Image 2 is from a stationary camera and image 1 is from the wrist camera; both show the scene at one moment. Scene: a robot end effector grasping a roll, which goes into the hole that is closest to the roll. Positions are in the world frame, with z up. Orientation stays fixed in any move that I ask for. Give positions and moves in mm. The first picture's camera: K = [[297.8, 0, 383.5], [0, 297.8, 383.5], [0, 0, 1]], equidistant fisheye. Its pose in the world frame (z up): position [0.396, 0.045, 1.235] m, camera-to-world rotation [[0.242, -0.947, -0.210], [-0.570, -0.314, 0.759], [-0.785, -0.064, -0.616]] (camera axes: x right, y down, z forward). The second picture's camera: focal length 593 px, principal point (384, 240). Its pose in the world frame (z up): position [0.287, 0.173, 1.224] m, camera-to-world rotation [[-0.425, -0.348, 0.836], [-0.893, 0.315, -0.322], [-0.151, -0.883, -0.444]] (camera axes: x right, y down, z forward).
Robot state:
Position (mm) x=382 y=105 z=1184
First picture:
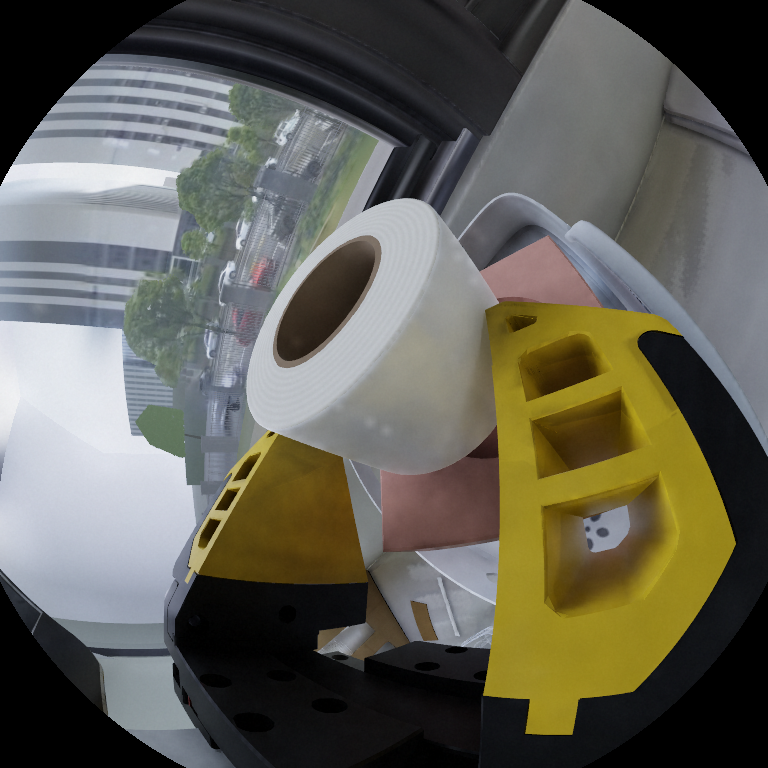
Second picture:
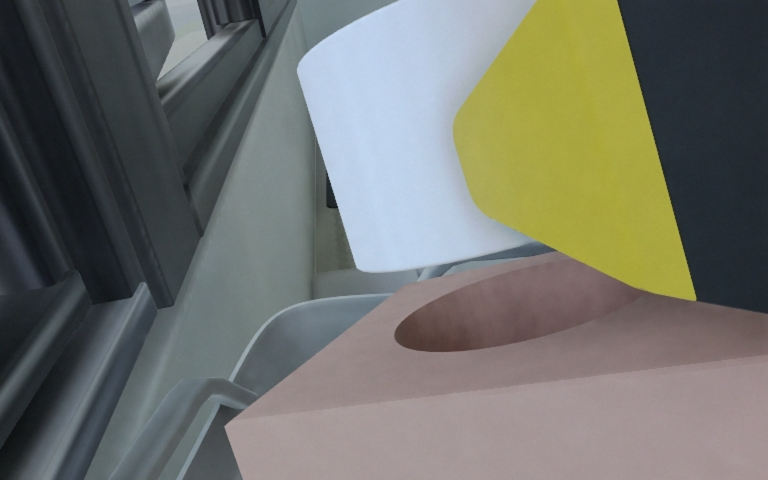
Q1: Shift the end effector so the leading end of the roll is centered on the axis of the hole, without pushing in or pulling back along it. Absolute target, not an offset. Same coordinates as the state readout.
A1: x=397 y=97 z=1178
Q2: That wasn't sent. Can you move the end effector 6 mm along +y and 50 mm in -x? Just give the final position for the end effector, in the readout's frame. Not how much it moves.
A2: x=332 y=111 z=1184
